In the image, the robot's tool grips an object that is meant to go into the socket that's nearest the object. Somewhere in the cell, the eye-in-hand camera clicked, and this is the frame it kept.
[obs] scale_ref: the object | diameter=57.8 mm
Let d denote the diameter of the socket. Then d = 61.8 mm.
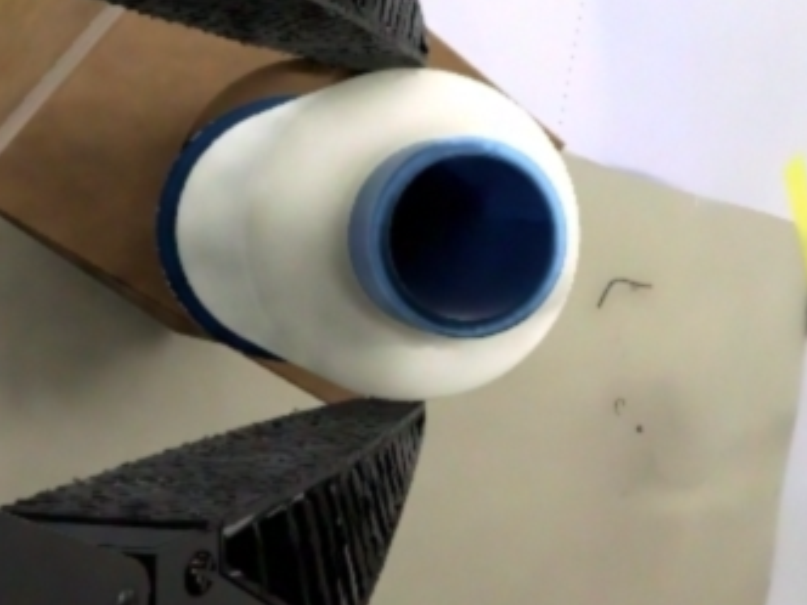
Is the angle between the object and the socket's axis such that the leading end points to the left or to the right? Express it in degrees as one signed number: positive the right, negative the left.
-3.1
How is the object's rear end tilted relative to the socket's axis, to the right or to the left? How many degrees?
3.1° right
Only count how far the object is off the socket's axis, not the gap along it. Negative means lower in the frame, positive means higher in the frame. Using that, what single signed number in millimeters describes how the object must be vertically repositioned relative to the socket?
+3 mm
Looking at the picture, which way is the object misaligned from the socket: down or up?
Down
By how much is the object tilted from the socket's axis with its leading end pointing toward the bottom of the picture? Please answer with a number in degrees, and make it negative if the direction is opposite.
13.2
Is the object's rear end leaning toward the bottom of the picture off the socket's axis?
No
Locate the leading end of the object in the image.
x=303, y=229
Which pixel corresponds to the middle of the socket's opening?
x=320, y=187
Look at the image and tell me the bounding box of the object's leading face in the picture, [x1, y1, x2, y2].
[155, 96, 435, 361]
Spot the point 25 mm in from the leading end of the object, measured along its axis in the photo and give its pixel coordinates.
x=329, y=229
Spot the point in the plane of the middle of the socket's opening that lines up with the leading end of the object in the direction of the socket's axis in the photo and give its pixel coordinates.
x=284, y=204
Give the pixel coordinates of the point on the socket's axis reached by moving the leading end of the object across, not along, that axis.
x=341, y=210
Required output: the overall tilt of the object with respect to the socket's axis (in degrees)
13.5
